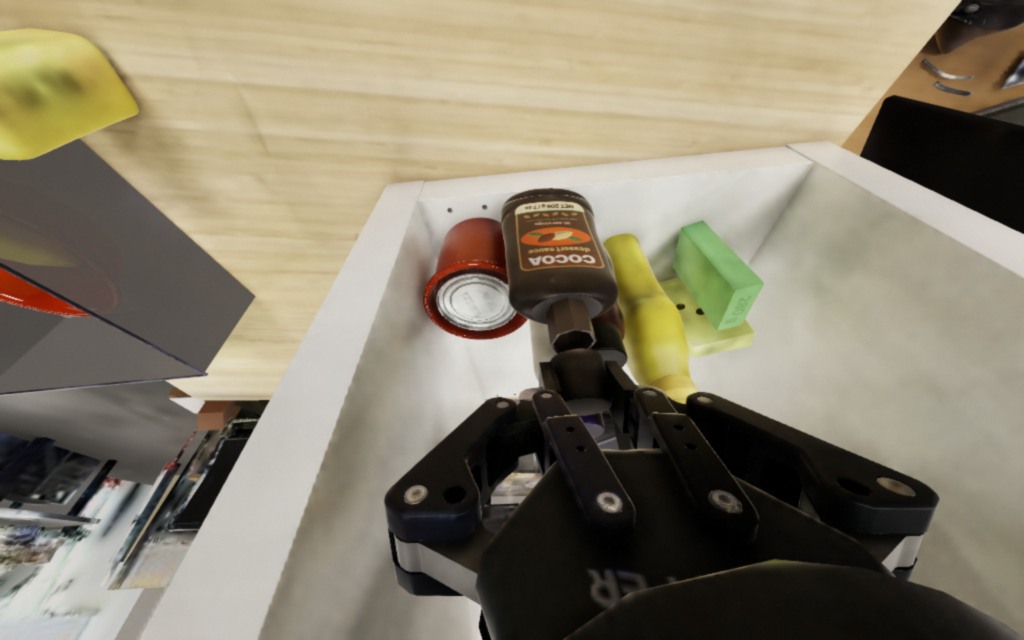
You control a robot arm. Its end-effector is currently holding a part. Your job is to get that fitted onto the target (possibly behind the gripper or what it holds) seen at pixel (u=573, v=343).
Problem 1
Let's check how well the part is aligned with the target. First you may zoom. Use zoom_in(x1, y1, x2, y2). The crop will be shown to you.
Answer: zoom_in(500, 310, 610, 420)
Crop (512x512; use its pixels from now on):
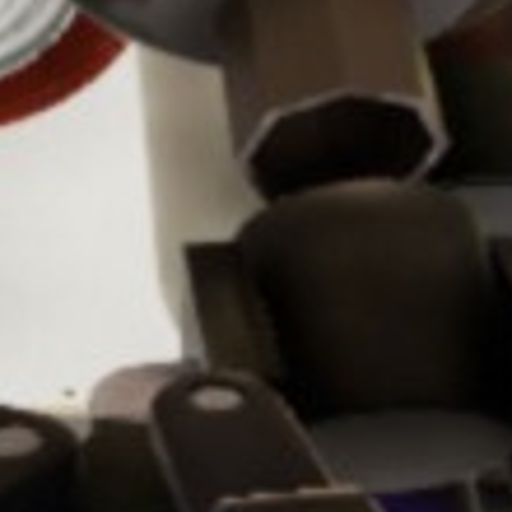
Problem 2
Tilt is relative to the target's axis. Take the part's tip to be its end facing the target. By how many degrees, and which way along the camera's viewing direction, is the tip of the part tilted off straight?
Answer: 5° toward the camera
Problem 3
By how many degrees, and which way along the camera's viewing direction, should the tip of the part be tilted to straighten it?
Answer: 5° away from the camera
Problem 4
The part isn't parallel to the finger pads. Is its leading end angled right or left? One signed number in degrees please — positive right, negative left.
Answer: 0
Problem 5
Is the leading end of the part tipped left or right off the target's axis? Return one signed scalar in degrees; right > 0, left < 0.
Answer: 3
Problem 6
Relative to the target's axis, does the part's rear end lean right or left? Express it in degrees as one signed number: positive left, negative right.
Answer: 3
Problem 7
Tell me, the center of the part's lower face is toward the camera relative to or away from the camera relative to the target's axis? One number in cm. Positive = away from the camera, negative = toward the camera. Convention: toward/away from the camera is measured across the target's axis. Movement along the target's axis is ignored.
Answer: 1.0
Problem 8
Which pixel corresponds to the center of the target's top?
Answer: (340, 153)
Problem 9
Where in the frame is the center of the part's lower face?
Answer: (353, 240)
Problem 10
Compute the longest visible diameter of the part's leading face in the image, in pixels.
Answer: 254 px
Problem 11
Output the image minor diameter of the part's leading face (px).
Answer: 113 px
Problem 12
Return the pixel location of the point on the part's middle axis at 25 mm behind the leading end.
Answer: (383, 443)
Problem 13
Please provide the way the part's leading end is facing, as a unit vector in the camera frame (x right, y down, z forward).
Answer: [-0.01, -0.82, 0.58]
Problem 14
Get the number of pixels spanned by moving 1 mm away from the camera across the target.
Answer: 4.9
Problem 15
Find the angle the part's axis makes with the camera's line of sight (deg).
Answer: 64°
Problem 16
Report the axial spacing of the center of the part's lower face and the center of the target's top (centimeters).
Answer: 0.6 cm
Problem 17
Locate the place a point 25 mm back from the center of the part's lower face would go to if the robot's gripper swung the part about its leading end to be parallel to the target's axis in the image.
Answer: (393, 434)
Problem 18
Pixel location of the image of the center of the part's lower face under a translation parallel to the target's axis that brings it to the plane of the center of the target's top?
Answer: (345, 198)
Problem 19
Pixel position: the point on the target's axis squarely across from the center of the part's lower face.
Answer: (349, 196)
